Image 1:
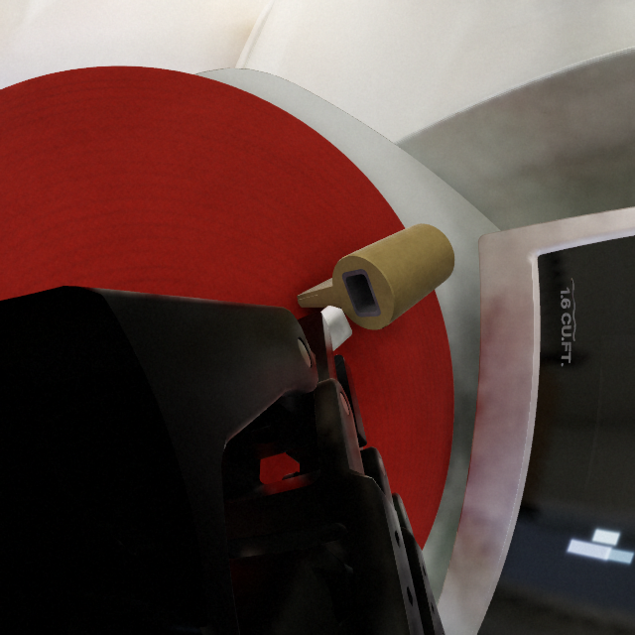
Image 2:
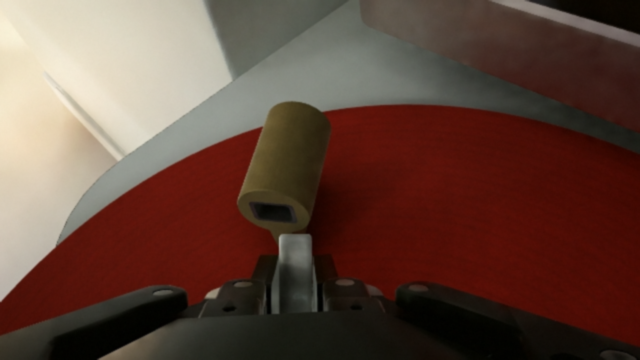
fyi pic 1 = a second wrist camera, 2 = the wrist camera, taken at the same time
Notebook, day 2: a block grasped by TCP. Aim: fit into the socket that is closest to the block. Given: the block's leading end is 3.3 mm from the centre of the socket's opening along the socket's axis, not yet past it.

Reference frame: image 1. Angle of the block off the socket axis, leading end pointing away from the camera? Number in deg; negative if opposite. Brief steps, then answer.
Leading end at [341, 318]
10 mm back along its center line: [322, 335]
If it were straight, that would be at [321, 331]
The difference has a component of 3.1 px further from the camera
At about 1.54 px/mm, that's 3.1 / 1.54 = 2.0 mm
Its rear end leans asin(2.0 / 10) = 12° that way, so its leading end points nearer to the camera
Answer: -12
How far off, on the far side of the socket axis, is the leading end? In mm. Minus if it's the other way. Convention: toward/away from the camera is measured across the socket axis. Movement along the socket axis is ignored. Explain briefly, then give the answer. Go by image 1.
Image 1: leading end at [341, 318], socket at [361, 294]
Image 2: leading end at [295, 237], socket at [273, 212]
Let g be the gap along the axis, d the offset away from image 1's camera, and s the offset downward in image 1
s ≈ 3.8 mm
In image 1 it looks 10.4 mm out along the axis: 0.75 g + 0.66 d - 0.01 s = 10.4
In image 2 it looks 10.4 mm across the axis (right is positive): 0.62 d + 0.79 s = 10.4
Solving: g = 3.4 mm, d = 11.9 mm
Answer: +11.9
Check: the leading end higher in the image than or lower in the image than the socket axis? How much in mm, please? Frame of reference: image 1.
lower, 3.8 mm
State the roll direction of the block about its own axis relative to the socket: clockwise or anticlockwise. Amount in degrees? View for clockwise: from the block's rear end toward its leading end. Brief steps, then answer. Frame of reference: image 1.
Across its leading end, its midline runs from [335, 305] to [347, 331]
Matched to the socket, that would run from [333, 305] to [349, 331]
So it's rolled about 11° clockwise
Answer: clockwise, 11°
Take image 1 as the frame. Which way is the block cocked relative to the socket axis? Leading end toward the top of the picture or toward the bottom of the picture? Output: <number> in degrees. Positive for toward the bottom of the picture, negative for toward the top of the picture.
-8
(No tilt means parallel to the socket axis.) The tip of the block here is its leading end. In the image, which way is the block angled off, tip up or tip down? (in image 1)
Tip up
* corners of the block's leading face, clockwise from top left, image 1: [328, 303], [343, 307], [355, 333], [340, 328]
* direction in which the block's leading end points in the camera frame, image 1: [0.72, -0.60, 0.36]
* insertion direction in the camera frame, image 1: [0.72, -0.43, 0.54]
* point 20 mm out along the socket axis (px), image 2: [259, 261]
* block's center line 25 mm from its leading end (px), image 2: [295, 303]
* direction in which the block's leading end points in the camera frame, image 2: [-0.03, -0.87, 0.49]
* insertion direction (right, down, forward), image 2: [0.19, -0.79, 0.58]
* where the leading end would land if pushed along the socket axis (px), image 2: [297, 229]
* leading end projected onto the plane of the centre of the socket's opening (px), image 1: [348, 314]
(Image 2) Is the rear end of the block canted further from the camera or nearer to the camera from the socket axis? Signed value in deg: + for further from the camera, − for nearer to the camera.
+5
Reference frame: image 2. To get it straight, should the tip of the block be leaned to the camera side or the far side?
Lean it 5° to the far side.
